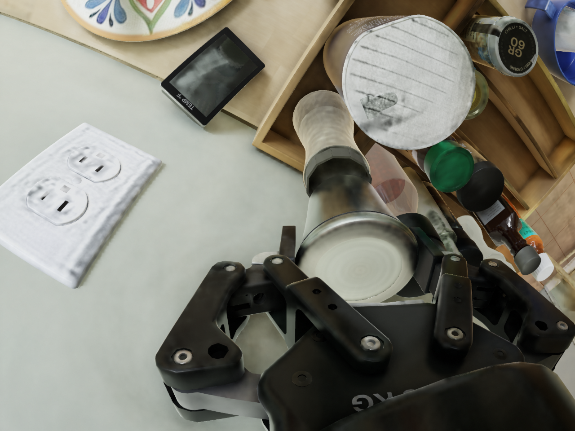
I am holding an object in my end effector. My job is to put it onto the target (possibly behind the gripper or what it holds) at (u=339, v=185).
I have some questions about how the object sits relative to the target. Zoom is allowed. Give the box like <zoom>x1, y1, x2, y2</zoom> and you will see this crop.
<zoom>250, 100, 430, 280</zoom>
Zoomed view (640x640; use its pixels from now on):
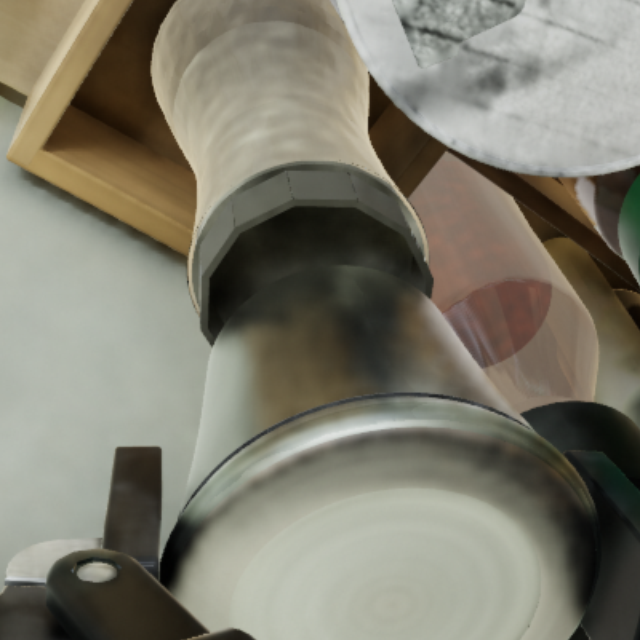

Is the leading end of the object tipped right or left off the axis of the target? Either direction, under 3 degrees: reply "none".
none

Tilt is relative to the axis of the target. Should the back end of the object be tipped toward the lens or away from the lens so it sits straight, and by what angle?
Away from the lens, 2°

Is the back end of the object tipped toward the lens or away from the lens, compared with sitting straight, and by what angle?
Toward the lens, 2°

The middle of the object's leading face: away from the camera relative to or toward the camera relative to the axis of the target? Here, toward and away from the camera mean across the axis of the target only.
Away

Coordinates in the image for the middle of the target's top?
(317, 304)

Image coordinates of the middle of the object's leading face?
(333, 379)

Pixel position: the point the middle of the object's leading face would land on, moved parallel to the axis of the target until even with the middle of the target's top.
(330, 366)

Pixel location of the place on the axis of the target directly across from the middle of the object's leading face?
(319, 317)
